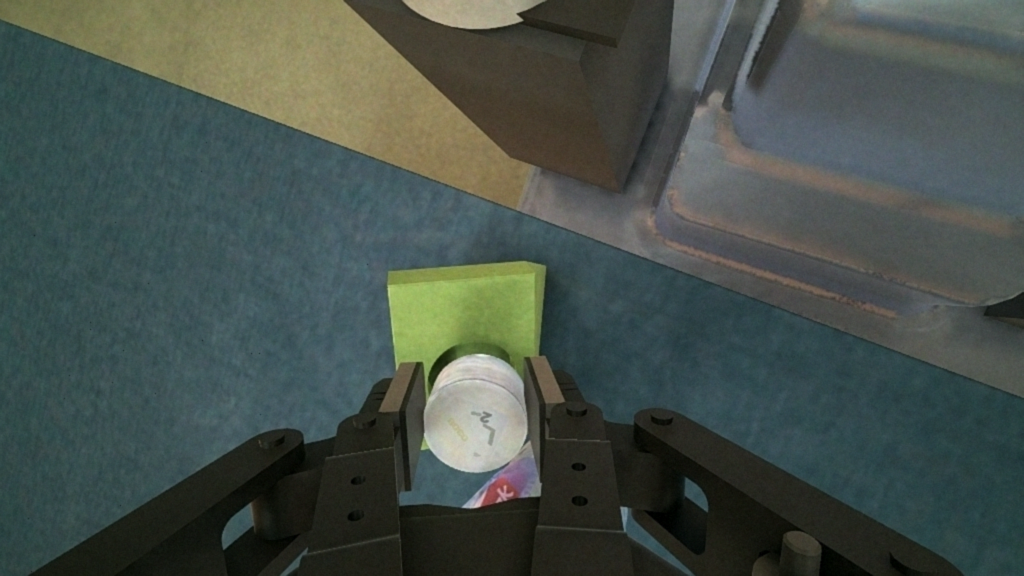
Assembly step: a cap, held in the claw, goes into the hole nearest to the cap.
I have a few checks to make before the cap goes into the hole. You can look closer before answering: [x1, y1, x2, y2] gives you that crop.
[350, 270, 550, 470]
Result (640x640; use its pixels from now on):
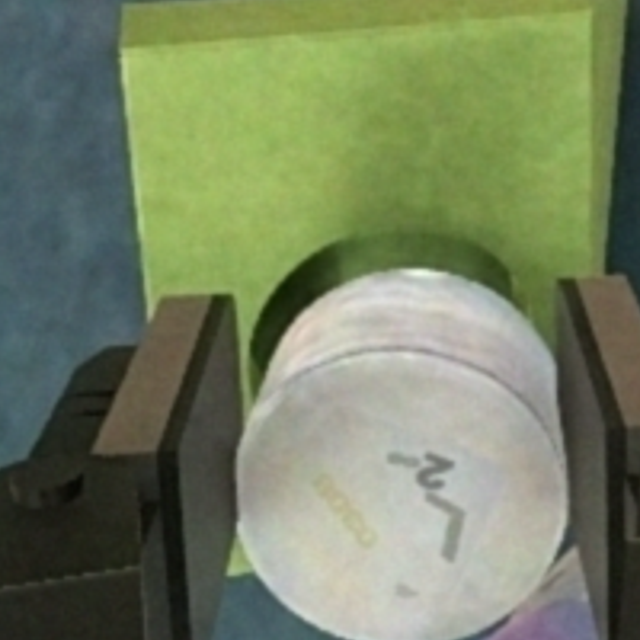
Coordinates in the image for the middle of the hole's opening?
(393, 356)
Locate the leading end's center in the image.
(414, 404)
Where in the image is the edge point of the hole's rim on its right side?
(531, 314)
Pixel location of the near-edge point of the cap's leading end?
(380, 268)
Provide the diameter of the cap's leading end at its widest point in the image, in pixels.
297 px
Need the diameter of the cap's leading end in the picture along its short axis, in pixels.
270 px
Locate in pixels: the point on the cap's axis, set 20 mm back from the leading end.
(400, 498)
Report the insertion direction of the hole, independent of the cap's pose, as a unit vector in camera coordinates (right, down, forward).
[-0.22, -0.33, 0.92]
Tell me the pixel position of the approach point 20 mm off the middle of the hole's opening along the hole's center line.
(420, 451)
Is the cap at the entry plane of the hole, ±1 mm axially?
no
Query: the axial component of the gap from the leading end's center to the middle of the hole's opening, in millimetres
14 mm
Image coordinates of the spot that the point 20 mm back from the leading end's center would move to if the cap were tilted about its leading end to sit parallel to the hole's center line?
(445, 513)
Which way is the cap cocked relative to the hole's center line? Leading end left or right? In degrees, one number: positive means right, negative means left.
11
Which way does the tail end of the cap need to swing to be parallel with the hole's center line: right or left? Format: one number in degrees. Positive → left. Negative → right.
-11
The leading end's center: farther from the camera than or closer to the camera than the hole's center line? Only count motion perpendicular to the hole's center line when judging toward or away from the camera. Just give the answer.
closer
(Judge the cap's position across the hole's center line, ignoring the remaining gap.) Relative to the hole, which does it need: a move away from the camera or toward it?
away
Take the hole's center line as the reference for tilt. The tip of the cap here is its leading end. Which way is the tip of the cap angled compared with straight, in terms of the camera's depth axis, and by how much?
Away from the camera, 9°
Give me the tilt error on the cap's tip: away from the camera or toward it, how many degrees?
Away from the camera, 9°
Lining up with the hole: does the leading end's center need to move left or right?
left
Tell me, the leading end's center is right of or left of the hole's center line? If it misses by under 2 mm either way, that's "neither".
neither
